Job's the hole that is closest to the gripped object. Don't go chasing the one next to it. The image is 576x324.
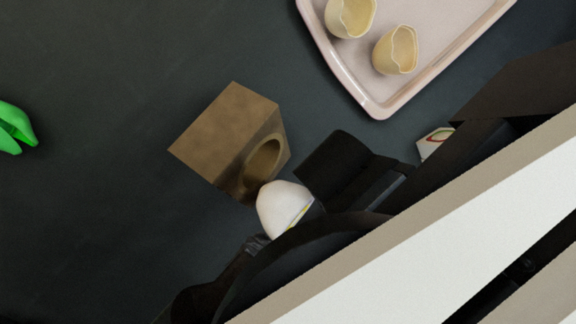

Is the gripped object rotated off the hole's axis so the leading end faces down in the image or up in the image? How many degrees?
up, 7 deg
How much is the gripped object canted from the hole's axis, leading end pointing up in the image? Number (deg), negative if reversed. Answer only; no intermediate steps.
7
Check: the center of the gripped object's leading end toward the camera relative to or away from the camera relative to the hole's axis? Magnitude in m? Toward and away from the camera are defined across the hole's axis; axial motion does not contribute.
toward, 0.001 m
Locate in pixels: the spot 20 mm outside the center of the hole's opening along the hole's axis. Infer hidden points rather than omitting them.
[285, 179]
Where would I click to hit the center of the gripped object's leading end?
[261, 187]
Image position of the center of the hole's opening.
[262, 164]
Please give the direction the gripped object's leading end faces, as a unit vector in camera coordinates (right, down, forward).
[-0.74, -0.61, 0.28]
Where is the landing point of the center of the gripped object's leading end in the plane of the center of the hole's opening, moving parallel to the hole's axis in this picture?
[251, 180]
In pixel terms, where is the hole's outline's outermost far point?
[270, 171]
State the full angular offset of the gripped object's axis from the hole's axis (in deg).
8 deg
